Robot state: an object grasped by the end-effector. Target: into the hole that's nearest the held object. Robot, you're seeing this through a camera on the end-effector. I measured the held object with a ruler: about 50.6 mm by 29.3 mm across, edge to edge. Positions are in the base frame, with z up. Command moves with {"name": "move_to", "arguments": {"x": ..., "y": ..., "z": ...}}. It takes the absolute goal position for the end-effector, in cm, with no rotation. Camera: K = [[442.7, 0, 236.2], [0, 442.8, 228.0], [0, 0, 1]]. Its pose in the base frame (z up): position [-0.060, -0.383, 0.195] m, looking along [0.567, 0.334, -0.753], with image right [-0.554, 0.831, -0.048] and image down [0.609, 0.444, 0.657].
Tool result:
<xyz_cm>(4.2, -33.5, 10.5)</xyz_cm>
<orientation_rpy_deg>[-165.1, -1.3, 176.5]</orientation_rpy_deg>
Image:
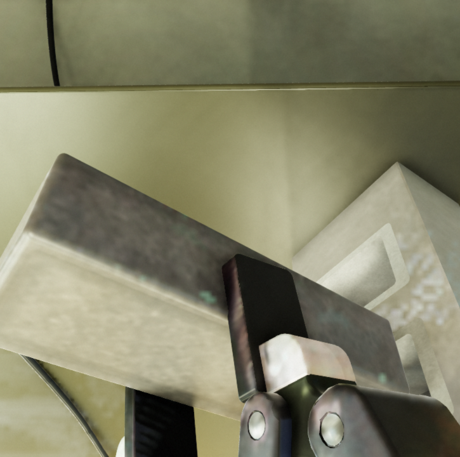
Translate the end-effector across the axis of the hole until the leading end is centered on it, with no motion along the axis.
{"name": "move_to", "arguments": {"x": 4.3, "y": -33.5, "z": 10.7}}
